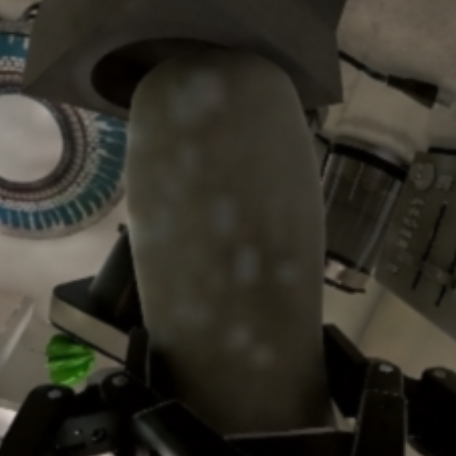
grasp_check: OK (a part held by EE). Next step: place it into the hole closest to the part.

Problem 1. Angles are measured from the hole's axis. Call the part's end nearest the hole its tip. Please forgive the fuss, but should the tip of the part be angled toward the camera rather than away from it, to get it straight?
Yes
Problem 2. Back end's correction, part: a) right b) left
b
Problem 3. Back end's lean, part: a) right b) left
a
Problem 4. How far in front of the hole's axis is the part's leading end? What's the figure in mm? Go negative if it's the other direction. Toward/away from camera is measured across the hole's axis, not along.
1.1
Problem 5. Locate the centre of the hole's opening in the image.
(177, 84)
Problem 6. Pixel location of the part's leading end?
(214, 102)
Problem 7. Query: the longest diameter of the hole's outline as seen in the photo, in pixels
174 px
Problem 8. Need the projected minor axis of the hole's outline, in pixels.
80 px
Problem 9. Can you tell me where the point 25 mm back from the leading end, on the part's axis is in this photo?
(218, 143)
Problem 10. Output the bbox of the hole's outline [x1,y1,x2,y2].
[90, 37, 263, 117]
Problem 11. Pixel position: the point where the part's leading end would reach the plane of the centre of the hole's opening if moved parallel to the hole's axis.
(214, 84)
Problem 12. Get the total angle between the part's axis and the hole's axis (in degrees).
15°
